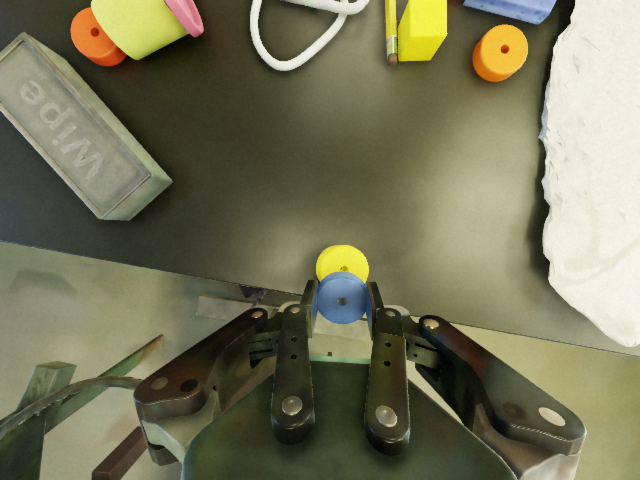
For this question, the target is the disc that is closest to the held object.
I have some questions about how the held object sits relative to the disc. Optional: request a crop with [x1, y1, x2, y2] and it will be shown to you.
[280, 230, 430, 380]
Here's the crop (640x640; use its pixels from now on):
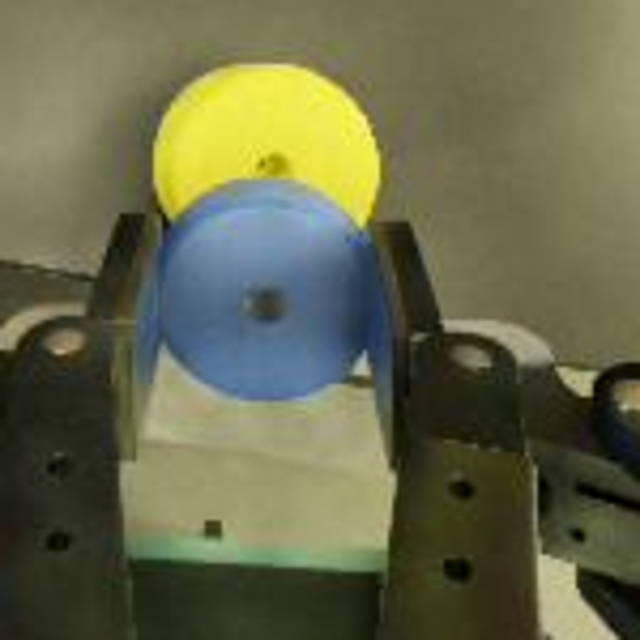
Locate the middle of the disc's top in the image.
(275, 172)
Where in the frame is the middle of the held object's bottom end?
(264, 272)
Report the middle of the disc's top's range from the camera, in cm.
17.7 cm
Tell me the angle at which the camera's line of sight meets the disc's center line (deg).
12
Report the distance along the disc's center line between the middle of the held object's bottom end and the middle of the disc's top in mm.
Can't tell exactly when looking along the axis: roughly 0 to 9 mm. A side view would settle it.
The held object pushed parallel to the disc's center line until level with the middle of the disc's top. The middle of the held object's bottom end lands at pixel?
(261, 265)
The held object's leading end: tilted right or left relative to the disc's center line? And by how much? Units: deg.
6° right
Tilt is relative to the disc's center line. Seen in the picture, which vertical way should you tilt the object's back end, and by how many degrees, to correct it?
Up, 12°
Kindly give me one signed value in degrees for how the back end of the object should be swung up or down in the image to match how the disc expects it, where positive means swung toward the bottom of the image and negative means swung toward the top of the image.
-12°
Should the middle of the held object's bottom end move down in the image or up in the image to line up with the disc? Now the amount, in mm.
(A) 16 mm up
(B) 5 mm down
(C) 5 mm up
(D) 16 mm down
A
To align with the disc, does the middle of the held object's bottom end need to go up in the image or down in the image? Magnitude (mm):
16 mm up
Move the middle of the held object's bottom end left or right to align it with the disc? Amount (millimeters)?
2 mm right
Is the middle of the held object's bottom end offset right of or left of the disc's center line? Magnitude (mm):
2 mm left
